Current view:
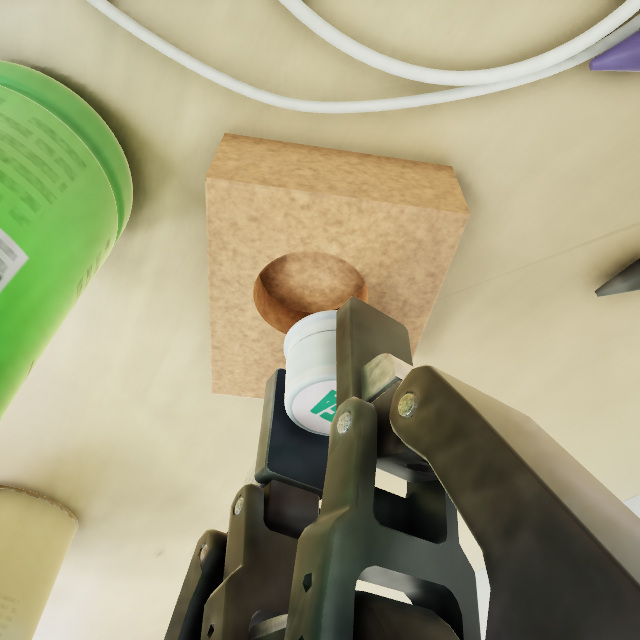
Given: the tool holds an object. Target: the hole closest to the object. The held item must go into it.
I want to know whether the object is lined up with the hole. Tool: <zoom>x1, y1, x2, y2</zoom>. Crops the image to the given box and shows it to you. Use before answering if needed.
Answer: <zoom>180, 130, 480, 430</zoom>
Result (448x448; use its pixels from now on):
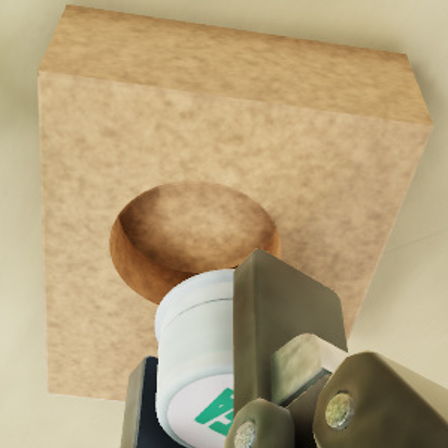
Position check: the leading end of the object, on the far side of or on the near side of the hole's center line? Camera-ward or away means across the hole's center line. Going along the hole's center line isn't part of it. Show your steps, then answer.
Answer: Leading end at (232, 325), hole at (195, 251)
Gap along the axis ≈ 16.0 mm
Pushed straight in, it lands at (232, 274)
Its miss has a component of 21.6 px to the far side
Scale that way ≈ 3.33 px/mm
Offset = 21.6 / 3.33 = 6.5 mm
So: far side
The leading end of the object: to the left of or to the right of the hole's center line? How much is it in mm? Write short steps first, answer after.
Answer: Leading end at (232, 325), hole at (195, 251)
Gap along the axis ≈ 16.0 mm
Pushed straight in, it lands at (232, 274)
Its miss has a component of 38.4 px right
Scale that way ≈ 4.43 px/mm
Offset = 38.4 / 4.43 = 8.7 mm
So: right, 8.7 mm
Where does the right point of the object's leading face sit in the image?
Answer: (309, 327)
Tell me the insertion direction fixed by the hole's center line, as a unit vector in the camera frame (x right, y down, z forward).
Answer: [0.03, -0.68, 0.73]
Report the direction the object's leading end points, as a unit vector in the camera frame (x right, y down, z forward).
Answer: [0.01, -0.69, 0.73]
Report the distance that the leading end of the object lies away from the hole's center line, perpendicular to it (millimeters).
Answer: 10.8 mm
